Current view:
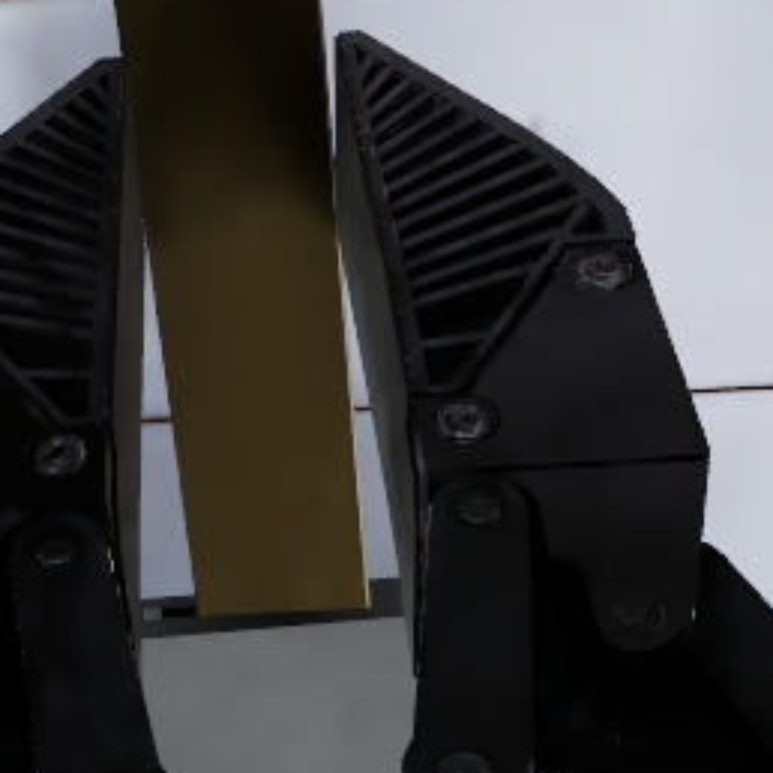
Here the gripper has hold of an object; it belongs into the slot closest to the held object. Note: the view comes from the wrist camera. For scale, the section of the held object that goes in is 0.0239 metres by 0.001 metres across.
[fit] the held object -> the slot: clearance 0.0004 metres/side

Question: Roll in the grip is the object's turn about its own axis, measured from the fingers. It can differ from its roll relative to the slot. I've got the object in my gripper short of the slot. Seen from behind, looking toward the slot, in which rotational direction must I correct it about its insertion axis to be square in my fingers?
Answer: Counter-clockwise
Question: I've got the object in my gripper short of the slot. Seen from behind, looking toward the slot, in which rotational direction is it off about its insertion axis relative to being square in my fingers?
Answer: Clockwise
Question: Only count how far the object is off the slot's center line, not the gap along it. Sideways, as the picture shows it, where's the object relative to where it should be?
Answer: Too far right
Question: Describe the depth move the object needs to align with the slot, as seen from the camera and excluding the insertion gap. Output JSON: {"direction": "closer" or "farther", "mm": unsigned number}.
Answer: {"direction": "farther", "mm": 6}
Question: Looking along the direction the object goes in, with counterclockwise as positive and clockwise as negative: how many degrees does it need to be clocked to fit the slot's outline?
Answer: 5.3°
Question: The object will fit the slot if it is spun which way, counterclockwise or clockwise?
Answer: counterclockwise
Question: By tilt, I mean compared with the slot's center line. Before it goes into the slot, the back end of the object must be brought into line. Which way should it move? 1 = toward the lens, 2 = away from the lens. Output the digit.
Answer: 1
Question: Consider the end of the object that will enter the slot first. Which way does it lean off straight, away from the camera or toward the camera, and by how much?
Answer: Toward the camera, 7.8°
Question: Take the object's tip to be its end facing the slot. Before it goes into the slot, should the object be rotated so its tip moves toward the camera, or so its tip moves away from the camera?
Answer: It should be rotated so its tip moves away from the camera.
